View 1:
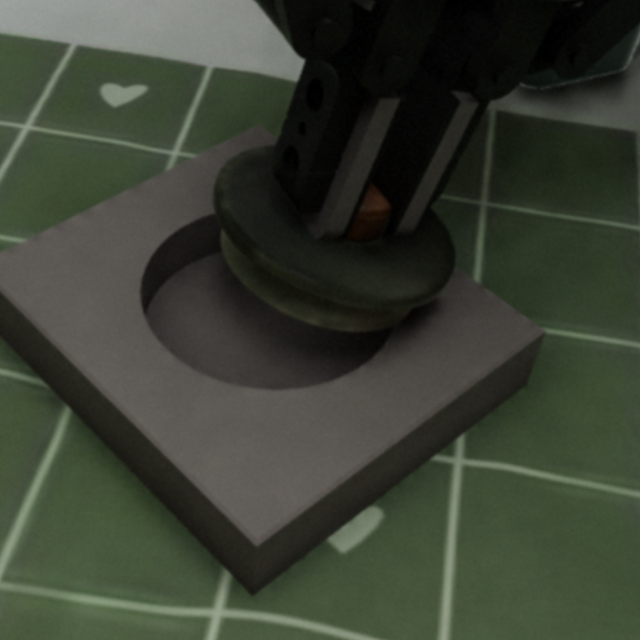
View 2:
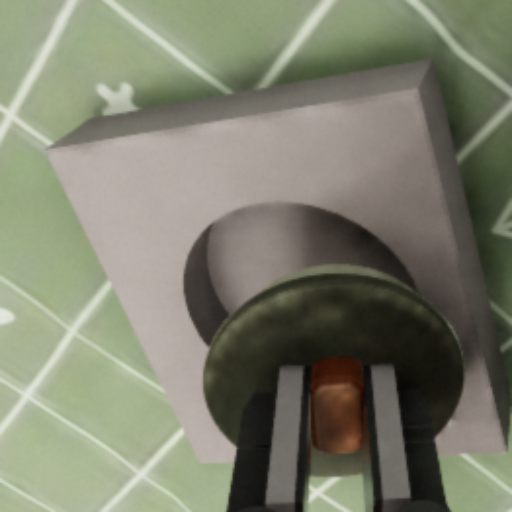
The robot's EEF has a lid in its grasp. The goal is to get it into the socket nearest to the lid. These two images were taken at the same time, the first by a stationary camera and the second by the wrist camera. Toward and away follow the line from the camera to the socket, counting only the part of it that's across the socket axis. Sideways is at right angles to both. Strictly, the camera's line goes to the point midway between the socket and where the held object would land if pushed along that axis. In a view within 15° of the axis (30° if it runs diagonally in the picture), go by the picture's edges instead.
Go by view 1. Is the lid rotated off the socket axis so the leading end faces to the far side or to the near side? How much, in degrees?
near side, 8 degrees
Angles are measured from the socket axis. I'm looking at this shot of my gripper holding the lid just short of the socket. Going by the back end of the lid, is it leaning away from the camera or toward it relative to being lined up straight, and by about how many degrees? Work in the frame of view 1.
Away from the camera, 8°
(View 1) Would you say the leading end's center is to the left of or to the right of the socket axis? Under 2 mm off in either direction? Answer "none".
right
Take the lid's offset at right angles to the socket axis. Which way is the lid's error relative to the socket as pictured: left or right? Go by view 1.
Right
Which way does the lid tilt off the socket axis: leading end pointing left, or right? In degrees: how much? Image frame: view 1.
left, 14 degrees
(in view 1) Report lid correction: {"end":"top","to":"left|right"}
{"end":"top","to":"left"}
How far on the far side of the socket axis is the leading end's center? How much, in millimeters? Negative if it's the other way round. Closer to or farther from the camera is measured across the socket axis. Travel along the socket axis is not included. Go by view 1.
3.0
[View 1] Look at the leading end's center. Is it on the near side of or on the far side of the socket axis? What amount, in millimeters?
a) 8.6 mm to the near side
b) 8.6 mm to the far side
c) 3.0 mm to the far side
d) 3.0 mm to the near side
c
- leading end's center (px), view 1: (318, 263)
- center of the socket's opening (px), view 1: (270, 290)
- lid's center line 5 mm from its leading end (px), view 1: (325, 247)
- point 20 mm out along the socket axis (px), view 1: (274, 228)
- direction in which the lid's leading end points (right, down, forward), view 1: [-0.30, 0.71, 0.64]
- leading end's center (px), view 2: (336, 347)
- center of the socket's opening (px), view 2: (301, 311)
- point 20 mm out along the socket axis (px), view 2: (274, 364)
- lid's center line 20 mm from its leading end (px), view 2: (336, 407)
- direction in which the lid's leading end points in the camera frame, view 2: [-0.11, -0.49, 0.87]
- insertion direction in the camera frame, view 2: [0.17, -0.48, 0.86]
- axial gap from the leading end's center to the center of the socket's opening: 7.6 mm
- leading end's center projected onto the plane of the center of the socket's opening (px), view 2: (344, 327)
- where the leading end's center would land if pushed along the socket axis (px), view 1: (316, 286)
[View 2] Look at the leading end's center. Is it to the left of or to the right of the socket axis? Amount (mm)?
right, 11.4 mm
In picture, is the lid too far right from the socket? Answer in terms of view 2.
Yes
